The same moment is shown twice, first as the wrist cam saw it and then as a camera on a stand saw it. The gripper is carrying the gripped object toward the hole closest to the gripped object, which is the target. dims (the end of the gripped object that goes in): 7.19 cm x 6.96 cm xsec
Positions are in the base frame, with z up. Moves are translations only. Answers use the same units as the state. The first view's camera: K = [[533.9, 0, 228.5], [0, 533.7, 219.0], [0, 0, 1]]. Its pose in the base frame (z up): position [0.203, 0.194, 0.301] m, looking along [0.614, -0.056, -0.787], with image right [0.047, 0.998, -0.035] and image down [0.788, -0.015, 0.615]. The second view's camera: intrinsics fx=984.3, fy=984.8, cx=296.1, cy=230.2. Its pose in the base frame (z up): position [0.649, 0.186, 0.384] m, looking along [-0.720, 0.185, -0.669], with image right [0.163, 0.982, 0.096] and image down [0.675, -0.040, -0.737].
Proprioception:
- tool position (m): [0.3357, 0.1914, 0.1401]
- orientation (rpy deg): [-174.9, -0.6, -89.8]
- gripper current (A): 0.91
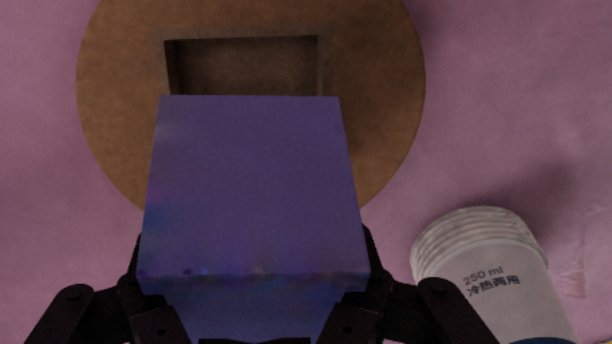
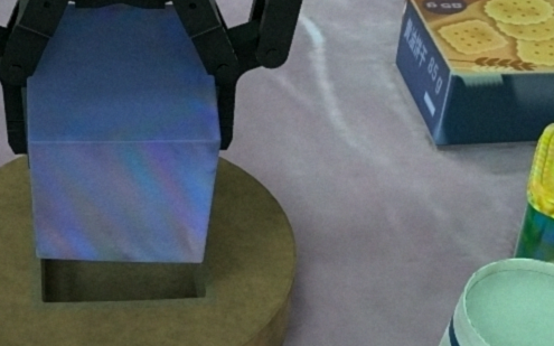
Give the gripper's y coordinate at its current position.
0.1914

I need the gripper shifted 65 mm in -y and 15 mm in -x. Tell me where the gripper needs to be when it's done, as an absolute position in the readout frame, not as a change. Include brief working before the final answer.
Now at [0.3357, 0.1914, 0.1401]
Move by [-0.0150, -0.0650, 0.0000]
x: 0.3357 - 0.0150 = 0.3207
y: 0.1914 - 0.0650 = 0.1264
z: 0.1401 + 0.0000 = 0.1401
Answer: [0.3207, 0.1264, 0.1401]

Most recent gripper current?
0.91 A
